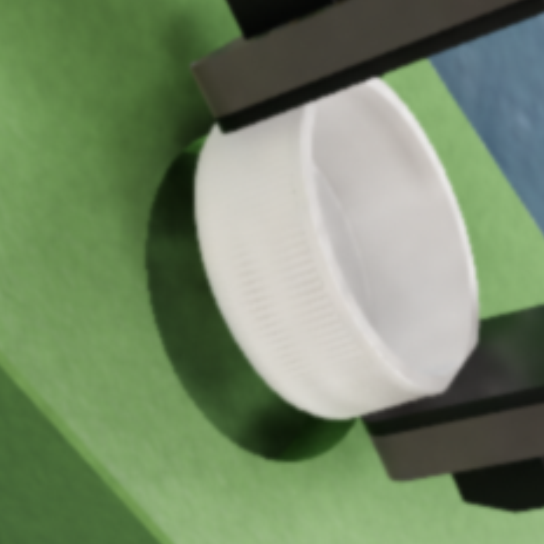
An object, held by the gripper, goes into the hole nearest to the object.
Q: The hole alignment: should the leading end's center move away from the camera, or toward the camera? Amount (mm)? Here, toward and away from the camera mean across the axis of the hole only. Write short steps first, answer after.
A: Leading end at [280, 267], hole at [269, 295]
Gap along the axis ≈ 3.0 mm
Pushed straight in, it lands at [257, 274]
Its miss has a component of 5.9 px toward the camera
Scale that way ≈ 6.55 px/mm
Offset = 5.9 / 6.55 = 0.9 mm
So: 0.9 mm away
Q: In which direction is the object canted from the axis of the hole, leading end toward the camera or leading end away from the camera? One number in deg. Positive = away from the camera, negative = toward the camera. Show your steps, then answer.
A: If it were straight, the object would be seen about 51° from end-on
It's seen about 62° from end-on
Its tail end leans 62 - 51 = 11° away from the camera, so its leading end points toward the camera
So: -11
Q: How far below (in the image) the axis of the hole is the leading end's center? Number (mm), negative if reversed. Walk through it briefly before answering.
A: Leading end at [280, 267], hole at [269, 295]
Gap along the axis ≈ 3.0 mm
Pushed straight in, it lands at [257, 274]
Its miss has a component of 22.9 px up in the image
Scale that way ≈ 10.25 px/mm
Offset = 22.9 / 10.25 = 2.2 mm
So: -2.2
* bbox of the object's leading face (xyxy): [184, 117, 364, 421]
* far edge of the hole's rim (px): [365, 265]
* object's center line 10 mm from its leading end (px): [368, 236]
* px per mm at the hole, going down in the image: 10.2
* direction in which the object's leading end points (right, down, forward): [-0.87, 0.27, 0.41]
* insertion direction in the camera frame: [-0.80, 0.19, 0.57]
